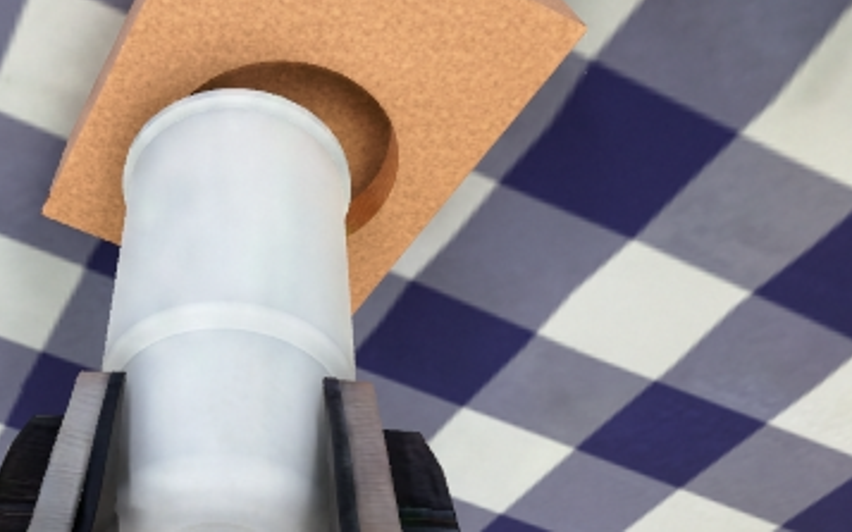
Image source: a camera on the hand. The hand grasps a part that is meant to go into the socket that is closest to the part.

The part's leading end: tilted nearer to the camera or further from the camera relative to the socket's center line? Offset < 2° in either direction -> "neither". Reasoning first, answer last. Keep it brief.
If it were straight, the part would be seen about 38° from end-on
It's seen about 38° from end-on
Its rear end leans 38 - 38 = 0°
=> neither
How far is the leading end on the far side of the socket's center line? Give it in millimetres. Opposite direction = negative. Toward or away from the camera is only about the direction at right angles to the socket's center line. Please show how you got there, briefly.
Leading end at [236, 182], socket at [278, 164]
Gap along the axis ≈ 7.3 mm
Pushed straight in, it lands at [236, 161]
Its miss has a component of 3.7 px nearer to the camera
Scale that way ≈ 3.87 px/mm
Offset = 3.7 / 3.87 = 1.0 mm
=> -1.0
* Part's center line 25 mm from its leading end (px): [232, 273]
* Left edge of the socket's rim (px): [160, 165]
